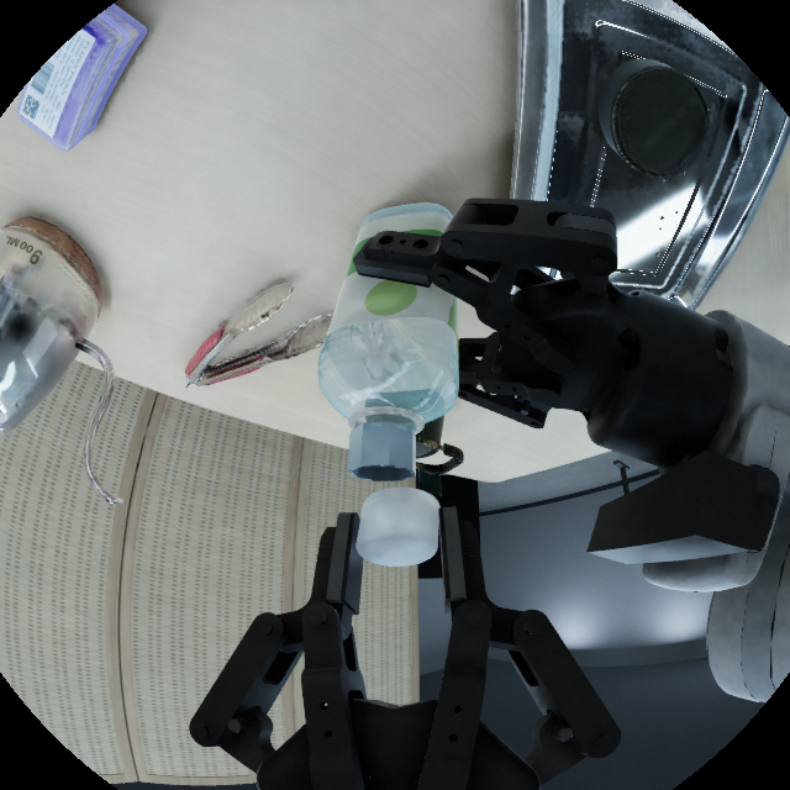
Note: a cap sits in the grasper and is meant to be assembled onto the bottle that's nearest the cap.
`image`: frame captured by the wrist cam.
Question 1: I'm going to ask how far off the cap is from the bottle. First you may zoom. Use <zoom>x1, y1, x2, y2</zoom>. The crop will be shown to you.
<zoom>280, 420, 460, 600</zoom>
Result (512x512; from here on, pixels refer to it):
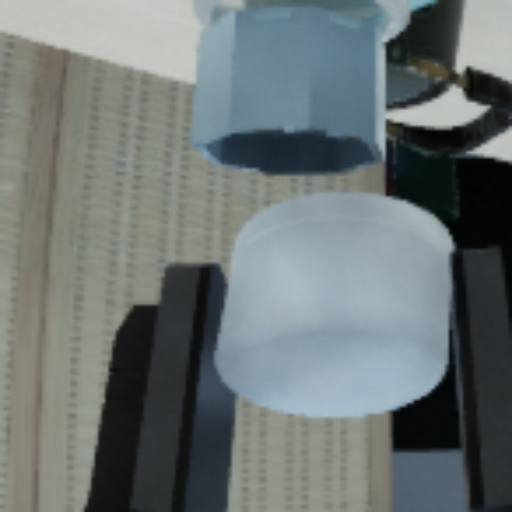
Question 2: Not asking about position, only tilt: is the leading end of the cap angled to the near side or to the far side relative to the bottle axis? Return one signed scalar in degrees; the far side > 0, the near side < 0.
24
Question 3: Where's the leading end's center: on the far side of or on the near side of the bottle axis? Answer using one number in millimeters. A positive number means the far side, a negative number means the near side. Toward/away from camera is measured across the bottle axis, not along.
10.7
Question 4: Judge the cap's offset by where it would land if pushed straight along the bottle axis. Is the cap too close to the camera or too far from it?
Too far
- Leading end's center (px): (343, 253)
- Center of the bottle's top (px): (290, 154)
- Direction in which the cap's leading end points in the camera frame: [0.02, -0.62, 0.79]
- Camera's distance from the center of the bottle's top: 13.3 cm
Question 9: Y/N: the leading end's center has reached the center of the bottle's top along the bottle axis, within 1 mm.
No
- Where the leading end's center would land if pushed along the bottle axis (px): (345, 173)
